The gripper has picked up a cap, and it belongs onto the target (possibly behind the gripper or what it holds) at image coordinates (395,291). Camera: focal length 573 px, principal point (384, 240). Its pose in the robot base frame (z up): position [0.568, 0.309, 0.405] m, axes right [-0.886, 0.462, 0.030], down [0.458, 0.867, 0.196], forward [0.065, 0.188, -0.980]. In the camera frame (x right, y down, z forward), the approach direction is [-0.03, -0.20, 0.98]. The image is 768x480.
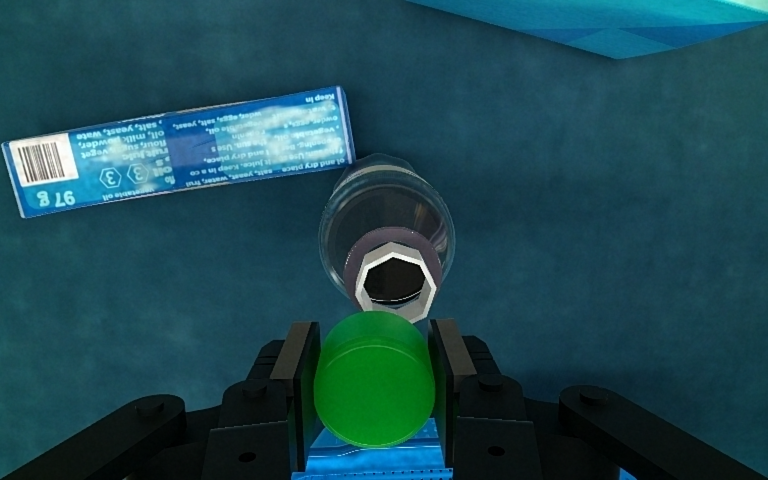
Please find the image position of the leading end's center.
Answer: (374, 362)

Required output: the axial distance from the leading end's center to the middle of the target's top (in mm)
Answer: 22

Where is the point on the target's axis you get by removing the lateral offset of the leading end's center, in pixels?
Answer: (400, 314)

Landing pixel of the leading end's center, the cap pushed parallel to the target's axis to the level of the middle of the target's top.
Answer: (373, 333)

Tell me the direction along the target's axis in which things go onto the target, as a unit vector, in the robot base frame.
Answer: [0.00, 0.00, -1.00]

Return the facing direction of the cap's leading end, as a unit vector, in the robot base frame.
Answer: [-0.04, -0.03, -1.00]

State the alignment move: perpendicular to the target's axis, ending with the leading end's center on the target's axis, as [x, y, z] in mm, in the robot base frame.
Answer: [-12.5, -9.0, 0.0]

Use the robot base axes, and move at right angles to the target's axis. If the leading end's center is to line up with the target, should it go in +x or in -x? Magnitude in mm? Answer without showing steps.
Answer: 12 mm -x

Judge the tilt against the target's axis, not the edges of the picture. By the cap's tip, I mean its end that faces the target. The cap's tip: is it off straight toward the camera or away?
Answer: Toward, by 2°.

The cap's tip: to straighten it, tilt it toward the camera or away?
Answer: Away, by 2°.

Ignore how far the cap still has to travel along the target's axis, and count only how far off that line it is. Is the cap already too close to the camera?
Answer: No
